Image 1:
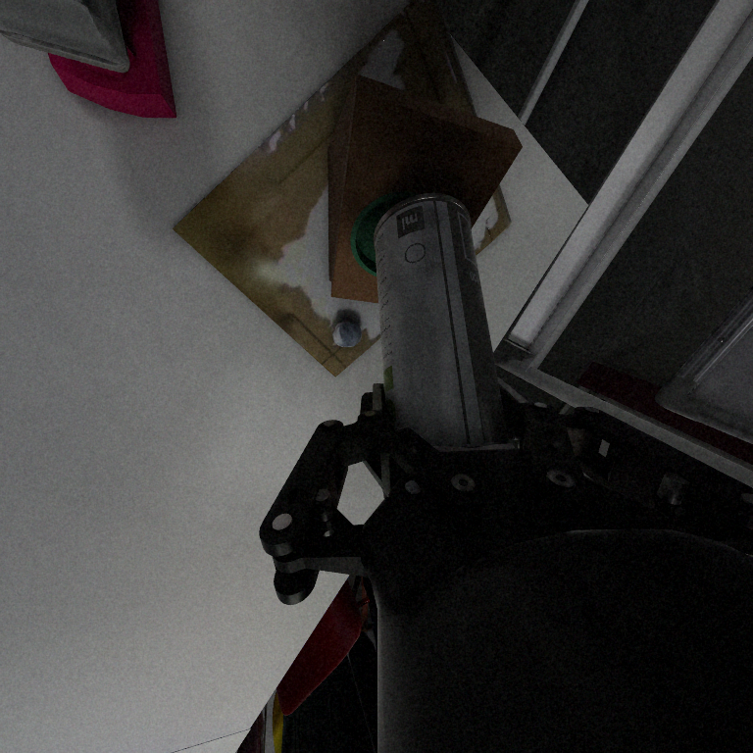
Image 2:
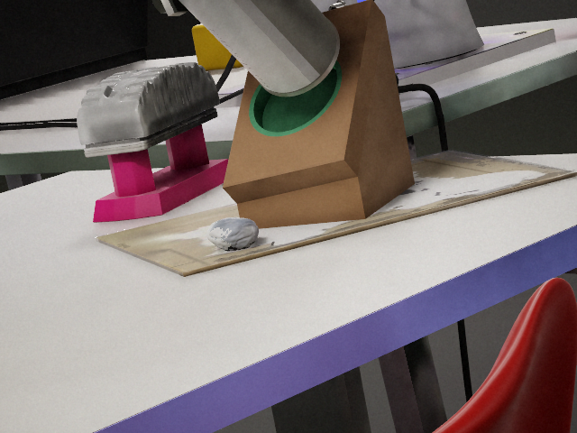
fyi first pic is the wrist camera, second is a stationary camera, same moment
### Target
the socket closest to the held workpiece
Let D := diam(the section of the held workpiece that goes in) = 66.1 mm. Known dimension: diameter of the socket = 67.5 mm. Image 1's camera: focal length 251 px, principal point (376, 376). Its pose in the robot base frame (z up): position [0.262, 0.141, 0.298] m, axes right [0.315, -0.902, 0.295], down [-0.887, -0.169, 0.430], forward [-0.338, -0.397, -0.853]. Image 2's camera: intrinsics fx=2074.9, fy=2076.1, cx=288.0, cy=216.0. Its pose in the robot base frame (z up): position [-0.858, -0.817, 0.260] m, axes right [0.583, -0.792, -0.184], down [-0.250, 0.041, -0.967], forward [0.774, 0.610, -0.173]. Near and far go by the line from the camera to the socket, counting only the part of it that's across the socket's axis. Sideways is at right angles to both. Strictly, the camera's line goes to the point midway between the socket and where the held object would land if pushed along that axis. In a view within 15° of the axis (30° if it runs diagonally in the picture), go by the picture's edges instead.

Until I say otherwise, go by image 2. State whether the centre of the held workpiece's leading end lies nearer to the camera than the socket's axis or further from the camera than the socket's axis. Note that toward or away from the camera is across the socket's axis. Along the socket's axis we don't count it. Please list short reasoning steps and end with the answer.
Image 2: leading end at (297, 55), socket at (295, 93)
Image 1: leading end at (420, 237), socket at (398, 243)
Let g be the gap along the axis, d the offset away from image 2's camera, and s the offset to the right in image 2
s ≈ 18.3 mm
In image 2 it looks 19.5 mm out along the axis: 0.78 g + 0.62 d = 19.5
In image 1 it looks -0.7 mm out along the axis: 0.62 g - 0.77 d - 0.16 s = -0.7
Solving: g = 16.6 mm, d = 10.5 mm
So: Further
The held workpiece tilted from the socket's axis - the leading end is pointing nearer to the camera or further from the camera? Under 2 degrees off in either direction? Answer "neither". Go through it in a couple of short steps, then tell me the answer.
Leading end at (297, 55)
50 mm back along its center line: (263, 19)
If it were straight, that would be at (261, 10)
The difference has a component of 7.4 px nearer to the camera
At about 0.87 px/mm, that's 7.4 / 0.87 = 8.5 mm
Its rear end leans asin(8.5 / 50) = 10° that way, so its leading end points further from the camera
So: Further
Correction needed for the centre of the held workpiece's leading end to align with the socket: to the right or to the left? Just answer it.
Left
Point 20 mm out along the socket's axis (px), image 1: (400, 261)
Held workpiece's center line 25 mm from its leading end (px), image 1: (424, 268)
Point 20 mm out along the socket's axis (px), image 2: (280, 76)
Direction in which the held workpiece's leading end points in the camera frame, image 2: [0.47, 0.43, 0.77]
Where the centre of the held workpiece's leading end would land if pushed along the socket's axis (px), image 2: (309, 69)
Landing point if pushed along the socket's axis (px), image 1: (417, 222)
